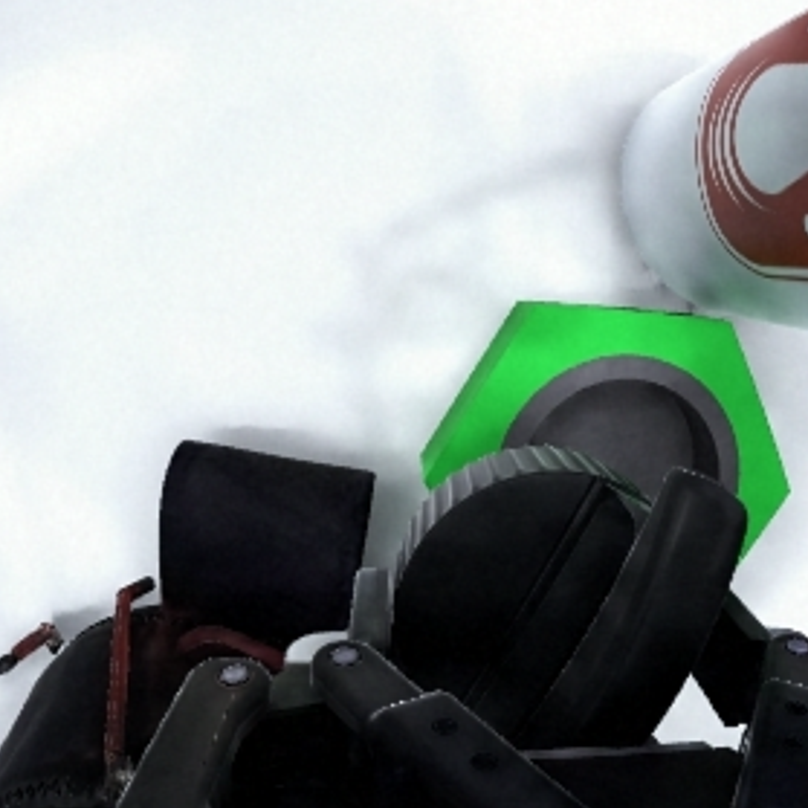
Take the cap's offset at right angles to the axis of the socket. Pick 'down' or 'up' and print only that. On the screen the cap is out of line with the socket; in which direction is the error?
down
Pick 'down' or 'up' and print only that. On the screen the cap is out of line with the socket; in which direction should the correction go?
up
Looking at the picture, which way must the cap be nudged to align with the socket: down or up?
Up
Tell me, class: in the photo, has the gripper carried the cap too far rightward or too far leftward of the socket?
It has carried it too far leftward.
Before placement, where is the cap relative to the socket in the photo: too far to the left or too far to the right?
It's too far to the left.
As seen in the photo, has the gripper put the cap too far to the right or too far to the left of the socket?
It has put it too far to the left.
